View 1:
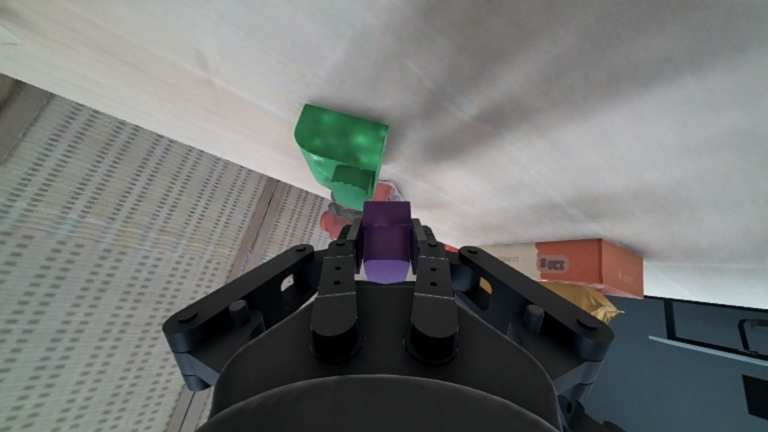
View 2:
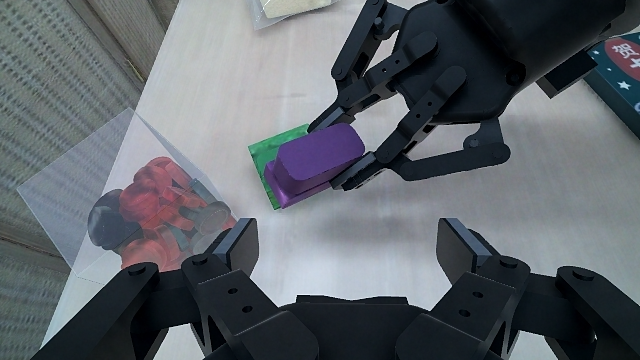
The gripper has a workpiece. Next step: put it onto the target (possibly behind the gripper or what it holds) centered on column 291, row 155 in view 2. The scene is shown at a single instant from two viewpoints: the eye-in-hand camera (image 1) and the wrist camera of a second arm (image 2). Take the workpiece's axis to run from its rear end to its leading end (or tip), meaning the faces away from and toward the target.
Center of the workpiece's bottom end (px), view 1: x=386, y=224
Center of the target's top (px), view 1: x=350, y=198
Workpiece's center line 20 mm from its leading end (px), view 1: x=386, y=248
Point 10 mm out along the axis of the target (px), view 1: x=346, y=210
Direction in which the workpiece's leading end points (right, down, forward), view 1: [0.01, -0.86, 0.51]
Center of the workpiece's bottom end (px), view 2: x=309, y=175
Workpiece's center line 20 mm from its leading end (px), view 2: x=316, y=163
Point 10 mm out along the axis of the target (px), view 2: x=289, y=148
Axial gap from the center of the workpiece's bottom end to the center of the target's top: 14.1 mm
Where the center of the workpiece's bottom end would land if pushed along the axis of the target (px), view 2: x=310, y=184
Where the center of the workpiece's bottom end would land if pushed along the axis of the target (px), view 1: x=390, y=207

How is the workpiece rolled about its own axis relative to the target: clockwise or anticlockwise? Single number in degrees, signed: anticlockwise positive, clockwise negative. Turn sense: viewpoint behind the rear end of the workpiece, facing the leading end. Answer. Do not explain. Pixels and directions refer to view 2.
7.4

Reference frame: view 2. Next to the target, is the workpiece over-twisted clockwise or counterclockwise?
counterclockwise

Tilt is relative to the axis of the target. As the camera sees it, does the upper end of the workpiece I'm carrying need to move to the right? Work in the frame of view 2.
No

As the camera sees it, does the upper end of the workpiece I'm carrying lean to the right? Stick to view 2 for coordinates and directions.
Yes

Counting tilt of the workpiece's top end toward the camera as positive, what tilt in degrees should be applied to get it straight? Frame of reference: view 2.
-7.5°

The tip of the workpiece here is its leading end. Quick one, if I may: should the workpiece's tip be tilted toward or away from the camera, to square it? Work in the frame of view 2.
Toward

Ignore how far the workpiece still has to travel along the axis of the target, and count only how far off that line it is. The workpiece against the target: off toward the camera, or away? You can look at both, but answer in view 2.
toward the camera

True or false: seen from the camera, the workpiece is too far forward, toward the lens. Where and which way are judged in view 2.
True

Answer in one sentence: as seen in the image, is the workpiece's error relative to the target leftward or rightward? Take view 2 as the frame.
Its error is rightward.

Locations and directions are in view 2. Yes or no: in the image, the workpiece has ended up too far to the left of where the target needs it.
No

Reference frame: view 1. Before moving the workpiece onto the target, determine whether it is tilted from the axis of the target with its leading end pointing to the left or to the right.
Left
